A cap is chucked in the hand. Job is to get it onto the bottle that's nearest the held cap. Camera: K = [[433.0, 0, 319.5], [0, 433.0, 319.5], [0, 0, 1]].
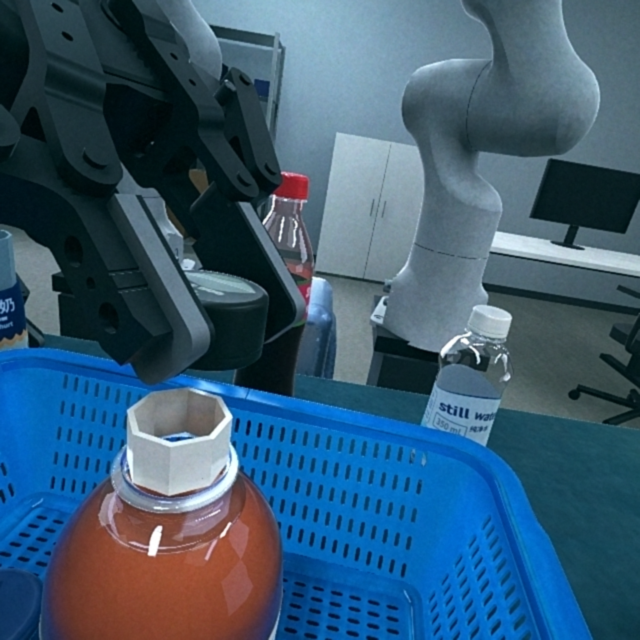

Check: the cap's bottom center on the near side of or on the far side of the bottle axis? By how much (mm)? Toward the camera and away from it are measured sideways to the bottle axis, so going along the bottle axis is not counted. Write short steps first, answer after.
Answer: Bottom at (204, 345), bottle at (181, 413)
Gap along the axis ≈ 12.9 mm
Pushed straight on, it lands at (201, 387)
Its miss has a component of 26.7 px to the far side
Scale that way ≈ 2.11 px/mm
Offset = 26.7 / 2.11 = 12.7 mm
Final answer: Far side, 12.7 mm
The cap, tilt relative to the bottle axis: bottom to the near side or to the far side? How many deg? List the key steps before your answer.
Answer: Bottom at (204, 345)
10 mm back along its center line: (208, 310)
If it were straight, that would be at (206, 311)
The difference has a component of 0.6 px to the far side
At about 1.43 px/mm, that's 0.6 / 1.43 = 0.4 mm
Its back end leans asin(0.4 / 10) = 2° that way, so its bottom points to the near side
Final answer: Near side, 2°
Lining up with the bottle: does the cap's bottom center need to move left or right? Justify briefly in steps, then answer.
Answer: Bottom at (204, 345), bottle at (181, 413)
Gap along the axis ≈ 12.9 mm
Pushed straight on, it lands at (201, 387)
Its miss has a component of 18.4 px right
Scale that way ≈ 3.95 px/mm
Offset = 18.4 / 3.95 = 4.7 mm
Final answer: Left
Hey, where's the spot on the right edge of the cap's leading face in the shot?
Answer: (260, 350)
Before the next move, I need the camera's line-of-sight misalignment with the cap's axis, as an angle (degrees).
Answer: 66°
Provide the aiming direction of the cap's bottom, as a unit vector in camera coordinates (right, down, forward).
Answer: [-0.20, 0.93, 0.31]
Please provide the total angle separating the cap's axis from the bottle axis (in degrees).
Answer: 4°
